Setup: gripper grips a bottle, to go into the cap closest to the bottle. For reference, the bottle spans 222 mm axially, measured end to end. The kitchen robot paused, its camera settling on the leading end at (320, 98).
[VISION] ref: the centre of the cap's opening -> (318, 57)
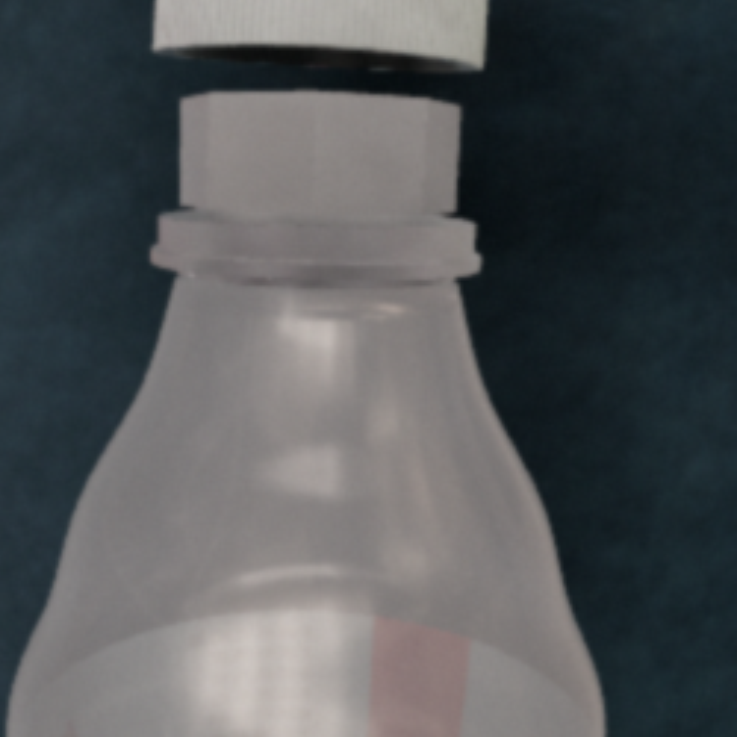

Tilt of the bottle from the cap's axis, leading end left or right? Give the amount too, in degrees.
1° left
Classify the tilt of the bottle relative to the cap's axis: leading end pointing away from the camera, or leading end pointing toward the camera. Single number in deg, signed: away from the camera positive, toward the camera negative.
1
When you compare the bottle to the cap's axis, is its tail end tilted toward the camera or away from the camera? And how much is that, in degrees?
1° toward
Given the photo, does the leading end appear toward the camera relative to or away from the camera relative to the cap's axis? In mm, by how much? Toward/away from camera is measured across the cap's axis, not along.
Hard to tell from this view: somewhere between 10.0 mm toward and 10.0 mm away. I'd look again from closer, or from another side.
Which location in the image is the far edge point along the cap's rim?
(317, 64)
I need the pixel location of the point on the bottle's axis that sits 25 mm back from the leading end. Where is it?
(312, 349)
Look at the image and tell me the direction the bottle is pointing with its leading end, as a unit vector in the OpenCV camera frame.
[0.04, -0.90, -0.44]
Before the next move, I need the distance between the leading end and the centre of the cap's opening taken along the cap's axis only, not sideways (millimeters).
4.2
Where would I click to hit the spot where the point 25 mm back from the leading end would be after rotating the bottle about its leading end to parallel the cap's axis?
(306, 348)
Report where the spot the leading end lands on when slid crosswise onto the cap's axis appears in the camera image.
(315, 98)
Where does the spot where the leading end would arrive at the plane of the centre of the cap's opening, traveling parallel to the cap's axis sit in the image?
(323, 56)
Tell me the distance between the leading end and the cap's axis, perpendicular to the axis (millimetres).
2.6
